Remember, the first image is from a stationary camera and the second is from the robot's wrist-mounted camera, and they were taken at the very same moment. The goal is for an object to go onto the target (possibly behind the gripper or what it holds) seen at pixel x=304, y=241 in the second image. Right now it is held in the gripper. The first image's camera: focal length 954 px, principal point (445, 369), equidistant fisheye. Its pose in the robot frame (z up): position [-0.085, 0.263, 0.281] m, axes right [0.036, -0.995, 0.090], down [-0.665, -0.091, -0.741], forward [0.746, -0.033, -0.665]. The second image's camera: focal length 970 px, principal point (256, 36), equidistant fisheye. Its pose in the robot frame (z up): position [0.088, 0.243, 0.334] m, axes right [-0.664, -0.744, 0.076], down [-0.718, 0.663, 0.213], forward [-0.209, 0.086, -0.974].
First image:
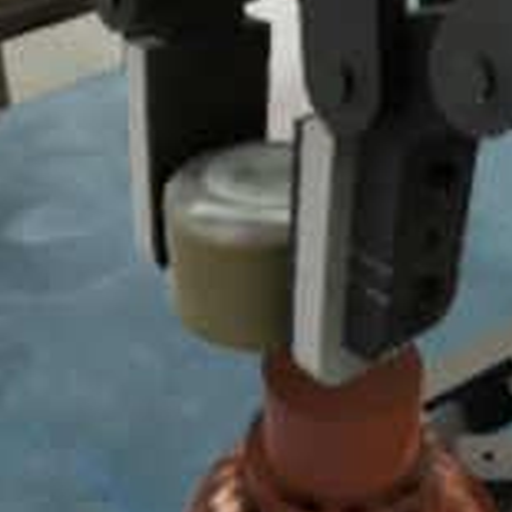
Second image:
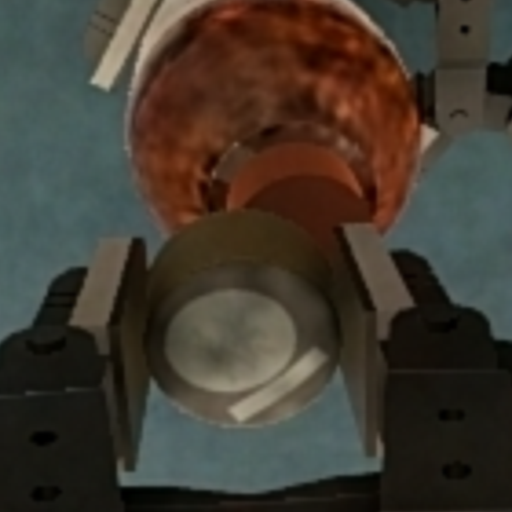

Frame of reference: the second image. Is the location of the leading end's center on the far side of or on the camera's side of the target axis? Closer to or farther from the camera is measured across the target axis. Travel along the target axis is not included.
Far side
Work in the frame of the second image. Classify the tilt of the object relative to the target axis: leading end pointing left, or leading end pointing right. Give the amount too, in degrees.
Right, 2°
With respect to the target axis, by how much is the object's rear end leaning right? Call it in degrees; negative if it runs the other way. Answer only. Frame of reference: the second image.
-2
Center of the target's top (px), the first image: (342, 364)
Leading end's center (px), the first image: (270, 288)
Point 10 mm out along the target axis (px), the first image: (343, 313)
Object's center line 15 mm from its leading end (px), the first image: (267, 202)
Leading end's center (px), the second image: (240, 295)
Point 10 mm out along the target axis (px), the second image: (311, 267)
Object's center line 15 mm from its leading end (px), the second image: (243, 341)
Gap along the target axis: 10.2 mm
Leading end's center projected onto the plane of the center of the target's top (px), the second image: (236, 267)
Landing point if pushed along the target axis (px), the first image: (272, 339)
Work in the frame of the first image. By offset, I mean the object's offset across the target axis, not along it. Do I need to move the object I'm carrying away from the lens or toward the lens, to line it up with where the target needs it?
I need to move it toward the lens.
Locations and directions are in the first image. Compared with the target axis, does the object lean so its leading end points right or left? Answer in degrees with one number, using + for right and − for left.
1
